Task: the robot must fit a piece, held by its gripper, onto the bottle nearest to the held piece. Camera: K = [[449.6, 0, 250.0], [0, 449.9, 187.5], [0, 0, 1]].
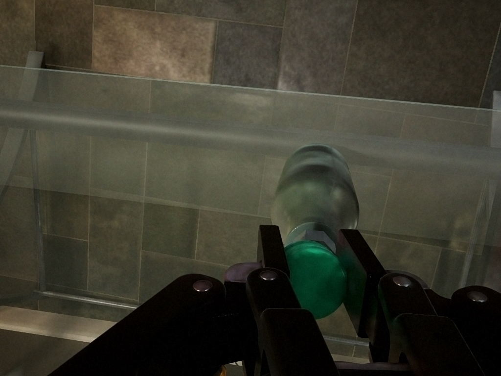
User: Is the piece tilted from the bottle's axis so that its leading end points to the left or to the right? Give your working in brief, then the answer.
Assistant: Leading end at (304, 273)
10 mm back along its center line: (309, 280)
If it were straight, that would be at (303, 285)
The difference has a component of 6.1 px to the right
At about 2.86 px/mm, that's 6.1 / 2.86 = 2.1 mm
Its rear end leans asin(2.1 / 10) = 12° that way, so its leading end points to the left
Final answer: Left
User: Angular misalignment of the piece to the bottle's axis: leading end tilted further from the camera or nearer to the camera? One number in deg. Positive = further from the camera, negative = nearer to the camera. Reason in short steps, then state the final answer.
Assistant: Leading end at (304, 273)
10 mm back along its center line: (309, 280)
If it were straight, that would be at (303, 285)
The difference has a component of 4.8 px nearer to the camera
At about 2.58 px/mm, that's 4.8 / 2.58 = 1.9 mm
Its rear end leans asin(1.9 / 10) = 11° that way, so its leading end points further from the camera
Final answer: 11
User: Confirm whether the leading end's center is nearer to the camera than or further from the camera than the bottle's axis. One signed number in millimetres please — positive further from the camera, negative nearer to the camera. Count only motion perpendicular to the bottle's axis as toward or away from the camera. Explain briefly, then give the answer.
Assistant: Leading end at (304, 273), bottle at (312, 261)
Gap along the axis ≈ 21.2 mm
Pushed straight on, it lands at (306, 251)
Its miss has a component of 9.9 px nearer to the camera
Scale that way ≈ 2.2 px/mm
Offset = 9.9 / 2.2 = 4.5 mm
Final answer: -4.5
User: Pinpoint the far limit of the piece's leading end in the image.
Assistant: (304, 306)
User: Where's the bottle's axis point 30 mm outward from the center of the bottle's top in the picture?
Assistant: (311, 296)
